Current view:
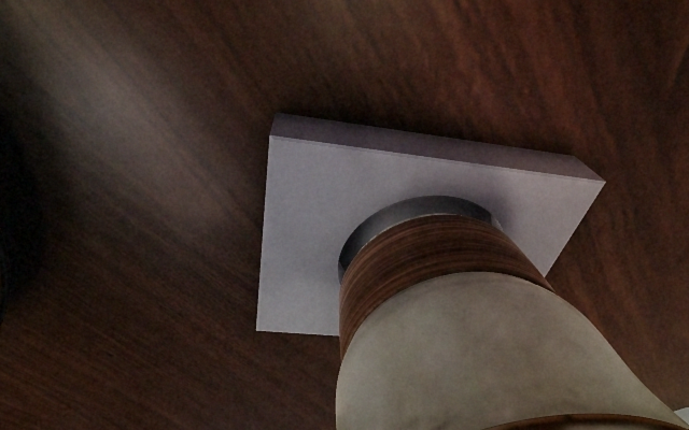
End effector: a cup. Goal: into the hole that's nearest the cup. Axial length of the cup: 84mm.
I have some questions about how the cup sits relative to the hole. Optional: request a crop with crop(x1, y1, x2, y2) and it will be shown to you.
crop(220, 50, 600, 430)
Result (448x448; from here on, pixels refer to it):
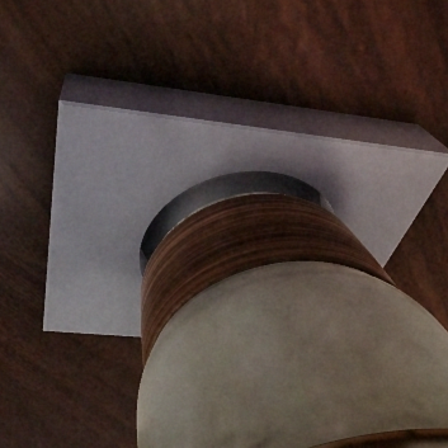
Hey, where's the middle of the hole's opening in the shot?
(238, 255)
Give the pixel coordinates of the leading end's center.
(246, 279)
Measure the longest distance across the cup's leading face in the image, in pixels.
203 px
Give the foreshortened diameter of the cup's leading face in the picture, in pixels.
158 px
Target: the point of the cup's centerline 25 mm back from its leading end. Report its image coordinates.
(267, 336)
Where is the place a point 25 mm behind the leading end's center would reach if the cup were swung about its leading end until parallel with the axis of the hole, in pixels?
(268, 345)
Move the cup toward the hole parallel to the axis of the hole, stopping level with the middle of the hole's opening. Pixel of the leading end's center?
(234, 244)
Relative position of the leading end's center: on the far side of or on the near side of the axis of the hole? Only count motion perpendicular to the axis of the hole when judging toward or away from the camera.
near side
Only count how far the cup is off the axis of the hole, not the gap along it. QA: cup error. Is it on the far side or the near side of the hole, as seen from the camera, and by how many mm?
Near side, 5.7 mm
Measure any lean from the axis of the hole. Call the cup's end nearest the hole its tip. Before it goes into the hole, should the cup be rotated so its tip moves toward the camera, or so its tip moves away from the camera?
It should be rotated so its tip moves toward the camera.
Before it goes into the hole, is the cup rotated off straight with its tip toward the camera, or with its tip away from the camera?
It's rotated with its tip away from the camera.
